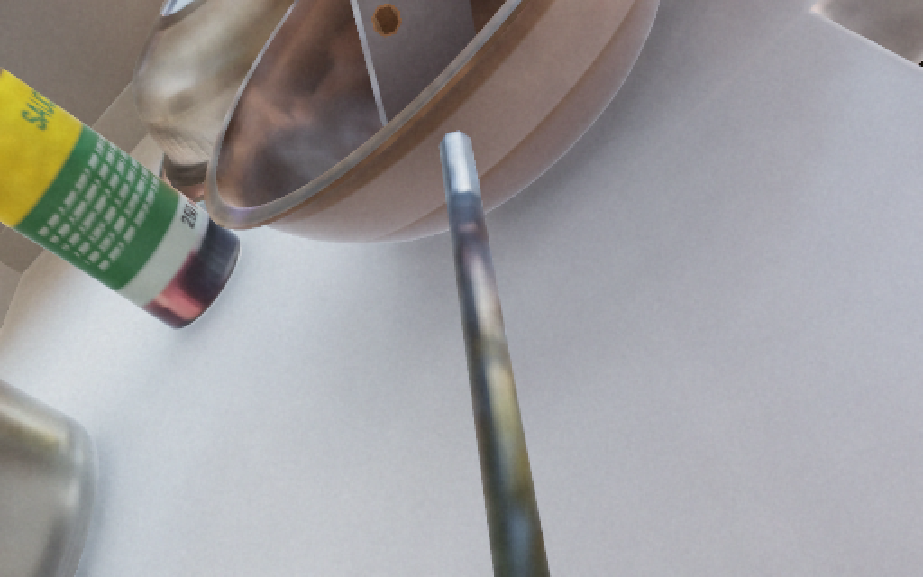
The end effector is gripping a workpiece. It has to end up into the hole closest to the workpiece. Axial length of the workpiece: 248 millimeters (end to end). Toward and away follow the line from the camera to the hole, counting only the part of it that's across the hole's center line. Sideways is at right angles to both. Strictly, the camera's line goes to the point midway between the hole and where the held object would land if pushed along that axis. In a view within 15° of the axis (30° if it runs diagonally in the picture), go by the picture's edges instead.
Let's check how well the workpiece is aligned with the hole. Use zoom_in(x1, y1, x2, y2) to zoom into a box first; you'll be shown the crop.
zoom_in(310, 0, 570, 260)
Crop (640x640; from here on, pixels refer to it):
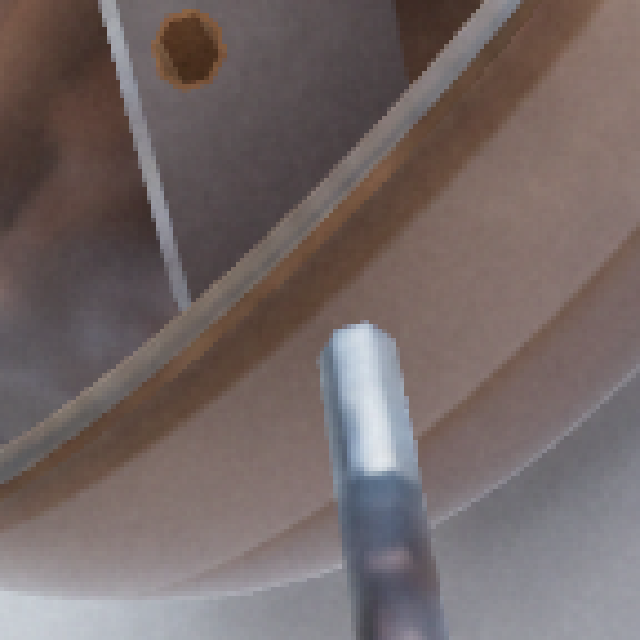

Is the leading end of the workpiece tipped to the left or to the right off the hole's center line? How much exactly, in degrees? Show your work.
Leading end at [359, 362]
30 mm back along its center line: [383, 517]
If it were straight, that would be at [438, 504]
The difference has a component of 54.4 px to the left
At about 12.39 px/mm, that's 54.4 / 12.39 = 4.4 mm
Its rear end leans asin(4.4 / 30) = 8° that way, so its leading end points to the right
Answer: Right, 8 degrees

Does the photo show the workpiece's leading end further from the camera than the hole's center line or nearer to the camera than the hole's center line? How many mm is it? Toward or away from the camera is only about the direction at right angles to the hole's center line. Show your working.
Leading end at [359, 362], hole at [188, 50]
Gap along the axis ≈ 120.9 mm
Pushed straight in, it lands at [172, 26]
Its miss has a component of 28.7 px nearer to the camera
Scale that way ≈ 7.27 px/mm
Offset = 28.7 / 7.27 = 3.9 mm
Answer: Nearer, 3.9 mm
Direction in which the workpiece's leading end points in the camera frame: [-0.07, -0.55, 0.83]
